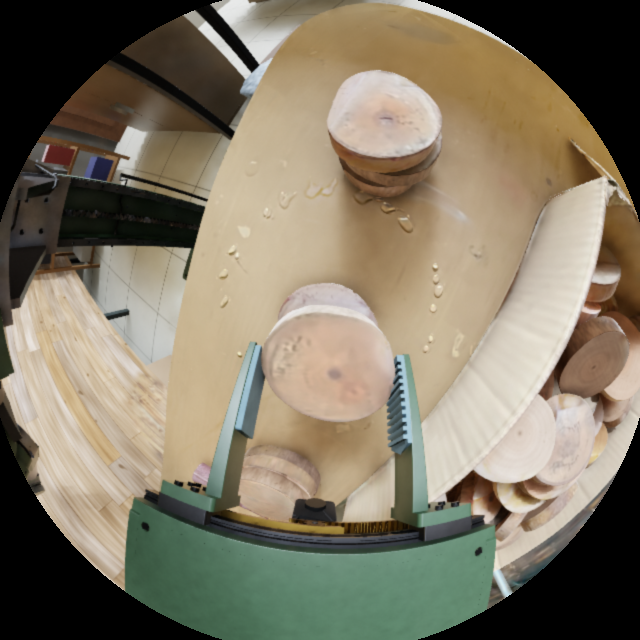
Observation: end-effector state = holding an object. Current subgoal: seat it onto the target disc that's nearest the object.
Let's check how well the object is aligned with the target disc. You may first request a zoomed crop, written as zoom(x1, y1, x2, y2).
zoom(220, 260, 420, 460)
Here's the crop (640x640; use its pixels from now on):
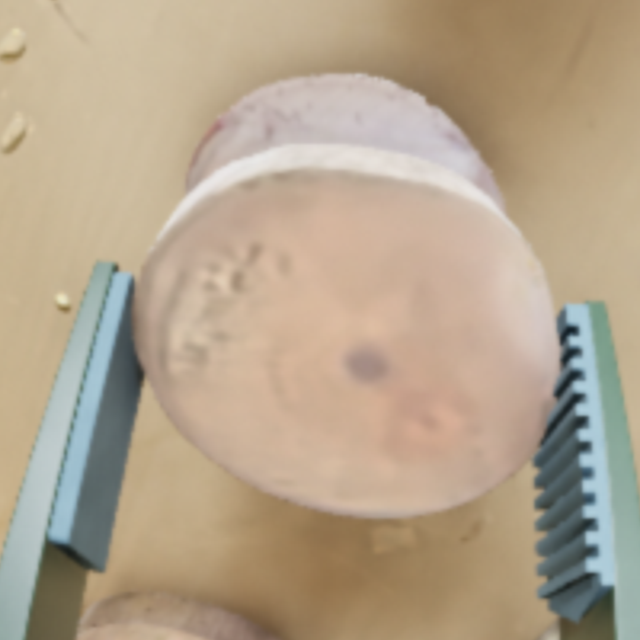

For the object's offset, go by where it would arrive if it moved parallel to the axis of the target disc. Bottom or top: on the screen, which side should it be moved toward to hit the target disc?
top

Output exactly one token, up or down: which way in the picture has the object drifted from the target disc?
down

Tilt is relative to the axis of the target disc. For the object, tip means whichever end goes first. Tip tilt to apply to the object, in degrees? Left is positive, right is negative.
-8.9°

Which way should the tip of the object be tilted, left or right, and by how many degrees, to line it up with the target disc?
Right, 8.9 degrees

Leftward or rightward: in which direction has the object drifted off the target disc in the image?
Rightward

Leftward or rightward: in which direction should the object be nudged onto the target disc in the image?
Leftward
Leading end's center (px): (344, 320)
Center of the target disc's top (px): (337, 238)
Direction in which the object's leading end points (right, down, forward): [0.07, -0.21, 0.97]
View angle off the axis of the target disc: 19.3°
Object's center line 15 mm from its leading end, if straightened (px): (327, 353)
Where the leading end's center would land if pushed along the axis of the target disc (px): (364, 283)
